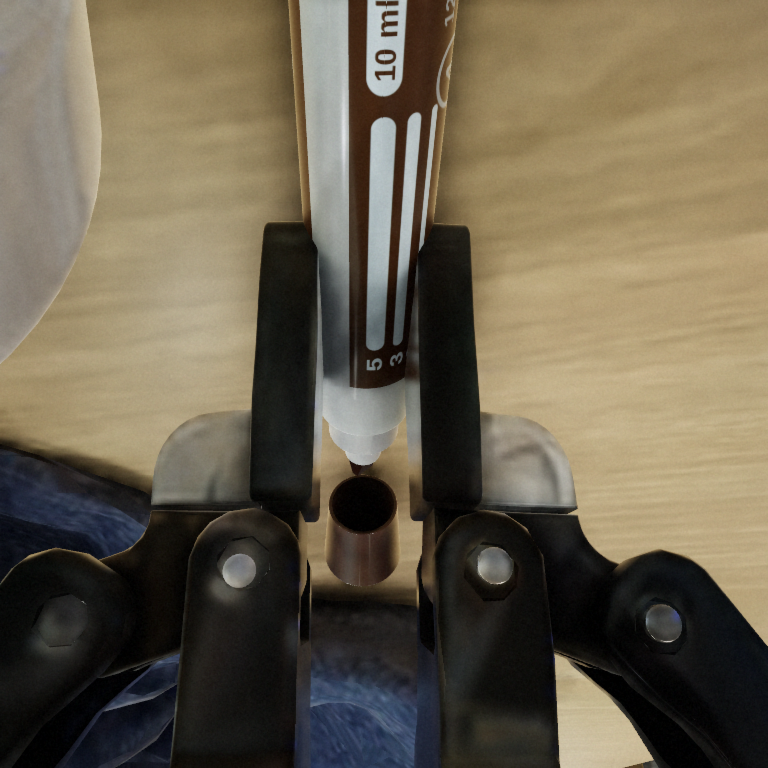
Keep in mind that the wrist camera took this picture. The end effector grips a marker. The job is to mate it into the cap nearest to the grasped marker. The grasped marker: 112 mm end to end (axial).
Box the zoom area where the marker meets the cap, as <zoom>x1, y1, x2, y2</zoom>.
<zoom>250, 350, 540, 640</zoom>
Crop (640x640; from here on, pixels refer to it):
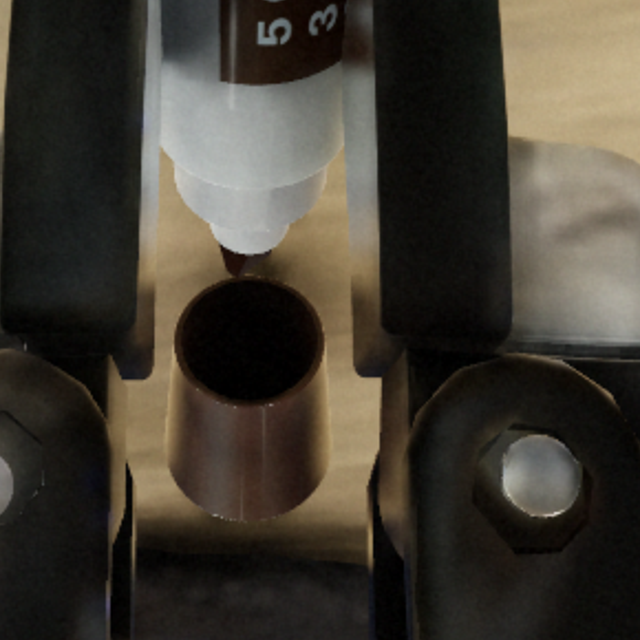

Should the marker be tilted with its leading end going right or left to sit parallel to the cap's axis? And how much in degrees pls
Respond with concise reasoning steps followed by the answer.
Leading end at [251, 265]
20 mm back along its center line: [255, 114]
If it were straight, that would be at [253, 125]
The difference has a component of 2.1 px right
At about 12.8 px/mm, that's 2.1 / 12.8 = 0.2 mm
Its tail end leans asin(0.2 / 20) = 1° that way, so its leading end points left
Final answer: 1° right

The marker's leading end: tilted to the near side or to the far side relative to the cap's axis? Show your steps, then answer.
If it were straight, the marker would be seen about 33° from end-on
It's seen about 36° from end-on
Its tail end leans 36 - 33 = 3° to the far side, so its leading end points to the near side
Final answer: Near side

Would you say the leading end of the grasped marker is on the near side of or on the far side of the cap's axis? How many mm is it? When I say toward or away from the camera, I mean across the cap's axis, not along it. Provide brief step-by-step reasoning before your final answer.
Leading end at [251, 265], cap at [249, 338]
Gap along the axis ≈ 22.5 mm
Pushed straight in, it lands at [250, 389]
Its miss has a component of 50.7 px to the near side
Scale that way ≈ 8.85 px/mm
Offset = 50.7 / 8.85 = 5.7 mm
Final answer: 5.7 mm to the near side

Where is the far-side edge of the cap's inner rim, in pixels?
[250, 279]

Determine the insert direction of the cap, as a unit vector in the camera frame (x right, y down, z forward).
[-0.03, 0.64, 0.77]

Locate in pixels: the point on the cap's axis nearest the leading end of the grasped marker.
[250, 211]
